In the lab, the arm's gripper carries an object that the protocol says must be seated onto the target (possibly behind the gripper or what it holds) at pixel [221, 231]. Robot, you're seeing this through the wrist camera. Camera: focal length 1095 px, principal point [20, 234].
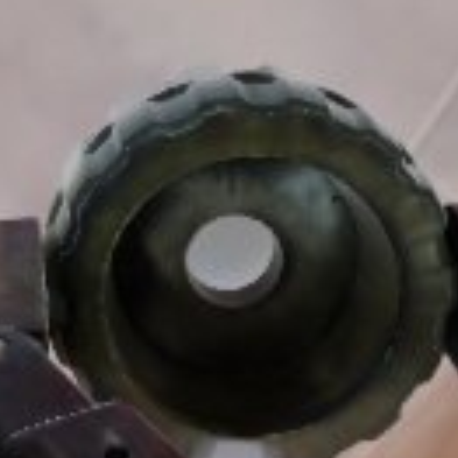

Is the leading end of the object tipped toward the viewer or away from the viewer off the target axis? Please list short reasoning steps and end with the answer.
If it were straight, the object would be seen about 24° from end-on
It's seen about 17° from end-on
Its back end leans 24 - 17 = 7° toward the viewer, so its leading end points away from the viewer
Answer: away
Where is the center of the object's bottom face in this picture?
[227, 245]
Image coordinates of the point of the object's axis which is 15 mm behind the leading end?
[238, 271]
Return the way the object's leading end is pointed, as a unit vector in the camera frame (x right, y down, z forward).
[0.07, -0.26, 0.96]
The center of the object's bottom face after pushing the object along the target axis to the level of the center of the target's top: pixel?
[222, 230]
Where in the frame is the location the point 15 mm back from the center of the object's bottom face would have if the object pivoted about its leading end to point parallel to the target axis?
[239, 282]
